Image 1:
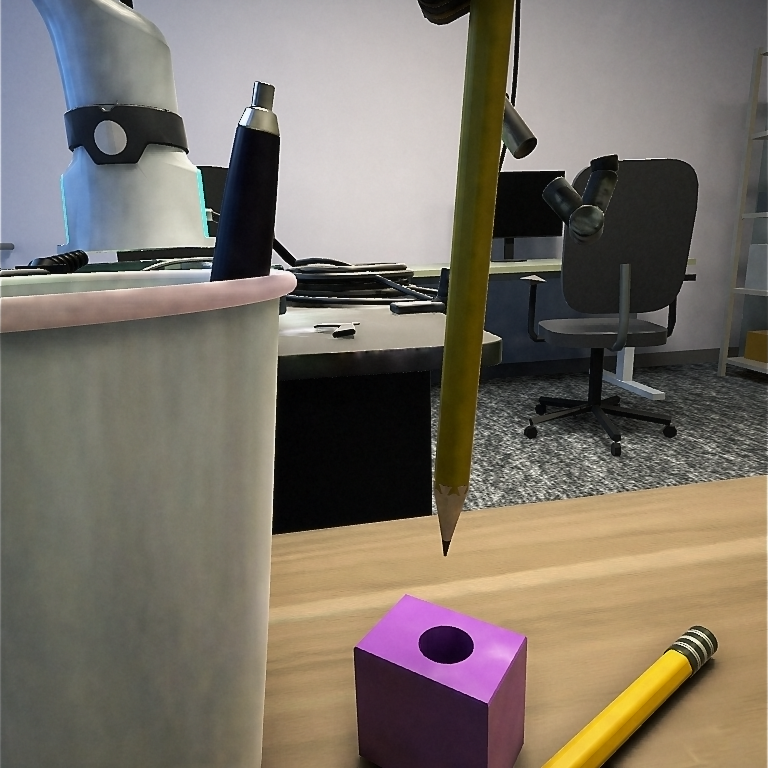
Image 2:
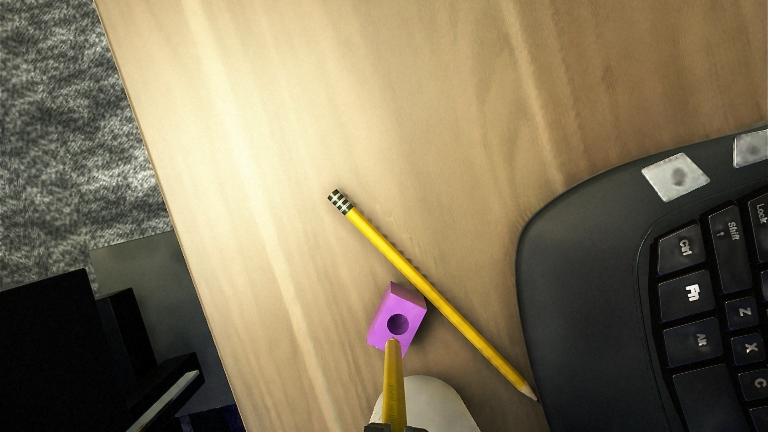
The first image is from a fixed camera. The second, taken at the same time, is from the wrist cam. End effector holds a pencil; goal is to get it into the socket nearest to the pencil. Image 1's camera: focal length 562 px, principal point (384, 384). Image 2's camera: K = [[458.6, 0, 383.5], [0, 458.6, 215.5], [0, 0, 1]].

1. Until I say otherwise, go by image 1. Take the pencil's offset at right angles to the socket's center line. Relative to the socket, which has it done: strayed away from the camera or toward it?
away

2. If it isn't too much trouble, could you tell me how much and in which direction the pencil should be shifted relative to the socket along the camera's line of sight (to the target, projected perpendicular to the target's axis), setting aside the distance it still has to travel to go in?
3 mm toward the camera

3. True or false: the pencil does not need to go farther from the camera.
True

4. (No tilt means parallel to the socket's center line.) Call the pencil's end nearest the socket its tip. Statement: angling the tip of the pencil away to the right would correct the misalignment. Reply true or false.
true

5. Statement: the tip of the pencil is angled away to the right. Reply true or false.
false
